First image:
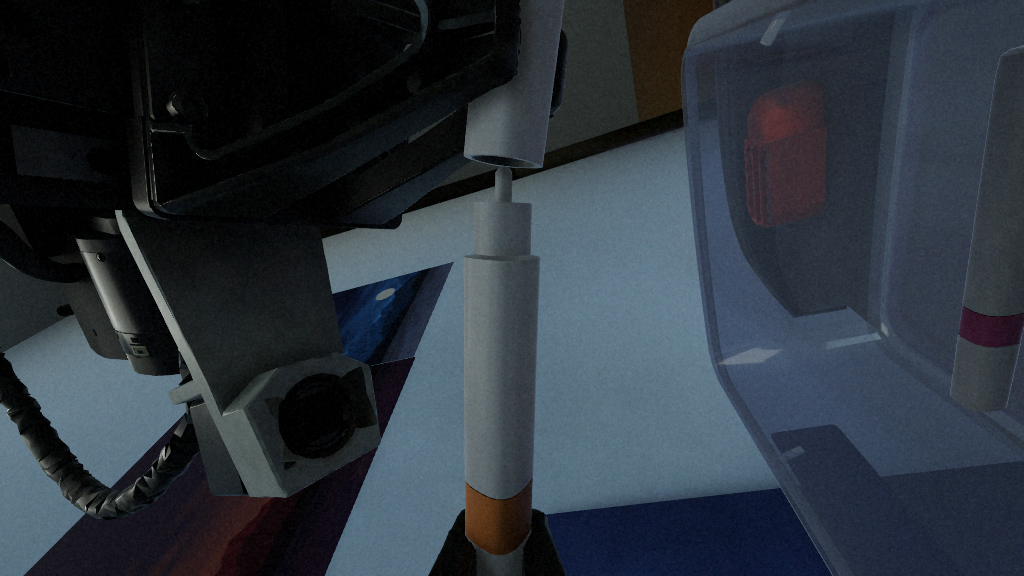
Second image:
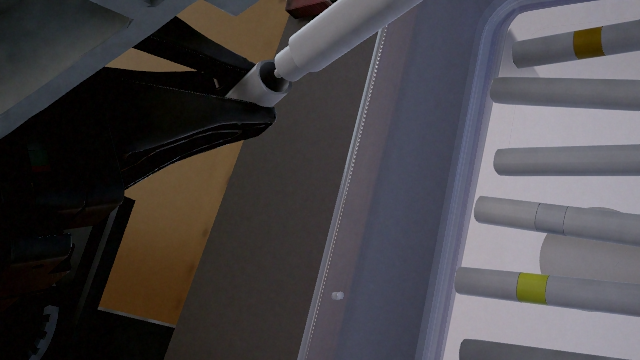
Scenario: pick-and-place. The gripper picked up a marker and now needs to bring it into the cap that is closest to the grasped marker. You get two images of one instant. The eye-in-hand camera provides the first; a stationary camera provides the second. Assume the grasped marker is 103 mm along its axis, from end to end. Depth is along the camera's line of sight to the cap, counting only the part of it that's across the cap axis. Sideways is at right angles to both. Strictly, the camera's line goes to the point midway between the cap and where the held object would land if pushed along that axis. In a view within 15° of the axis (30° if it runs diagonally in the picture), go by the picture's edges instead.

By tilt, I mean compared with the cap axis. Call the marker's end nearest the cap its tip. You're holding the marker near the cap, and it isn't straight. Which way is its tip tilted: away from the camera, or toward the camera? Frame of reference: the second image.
toward
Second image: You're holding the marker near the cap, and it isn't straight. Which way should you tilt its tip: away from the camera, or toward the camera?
away
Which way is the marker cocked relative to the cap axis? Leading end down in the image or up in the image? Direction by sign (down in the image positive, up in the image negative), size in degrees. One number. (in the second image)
-5
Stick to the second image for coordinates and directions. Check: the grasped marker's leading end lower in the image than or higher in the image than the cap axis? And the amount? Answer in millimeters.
0.0 mm
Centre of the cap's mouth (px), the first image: (503, 161)
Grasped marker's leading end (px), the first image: (503, 166)
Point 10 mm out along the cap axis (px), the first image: (497, 219)
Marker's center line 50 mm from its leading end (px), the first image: (500, 428)
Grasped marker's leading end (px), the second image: (276, 75)
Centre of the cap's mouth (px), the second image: (274, 76)
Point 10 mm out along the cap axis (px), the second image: (290, 62)
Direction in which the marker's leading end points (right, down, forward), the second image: [-0.63, 0.32, 0.70]
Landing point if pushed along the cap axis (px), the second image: (274, 76)
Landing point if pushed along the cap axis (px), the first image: (504, 161)
